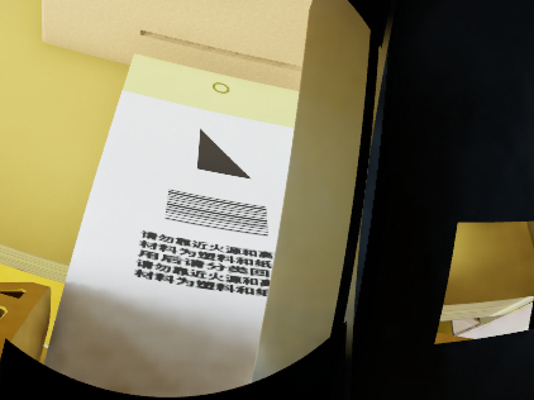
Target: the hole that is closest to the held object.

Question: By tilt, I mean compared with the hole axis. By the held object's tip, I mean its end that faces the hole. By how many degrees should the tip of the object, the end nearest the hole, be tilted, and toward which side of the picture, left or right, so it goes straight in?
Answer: 2° to the right
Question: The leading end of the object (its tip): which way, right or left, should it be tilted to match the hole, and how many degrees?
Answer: Right, 2°
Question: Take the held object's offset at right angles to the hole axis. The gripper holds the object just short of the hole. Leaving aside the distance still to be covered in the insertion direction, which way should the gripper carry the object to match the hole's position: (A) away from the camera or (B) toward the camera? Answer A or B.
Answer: A
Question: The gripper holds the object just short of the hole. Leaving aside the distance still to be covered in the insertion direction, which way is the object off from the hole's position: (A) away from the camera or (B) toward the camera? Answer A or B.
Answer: B
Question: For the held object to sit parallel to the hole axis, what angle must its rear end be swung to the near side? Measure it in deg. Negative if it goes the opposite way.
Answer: -13
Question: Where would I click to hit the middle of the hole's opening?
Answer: x=223, y=52
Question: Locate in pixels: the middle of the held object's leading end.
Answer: x=221, y=75
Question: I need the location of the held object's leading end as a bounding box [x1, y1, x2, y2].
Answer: [139, 54, 299, 93]
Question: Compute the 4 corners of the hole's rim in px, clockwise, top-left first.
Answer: x=140, y=29, x=305, y=67, x=302, y=72, x=139, y=35
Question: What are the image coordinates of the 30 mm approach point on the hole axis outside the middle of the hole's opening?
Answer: x=218, y=105
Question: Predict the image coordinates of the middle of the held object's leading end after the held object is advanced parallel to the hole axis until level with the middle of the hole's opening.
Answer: x=223, y=48
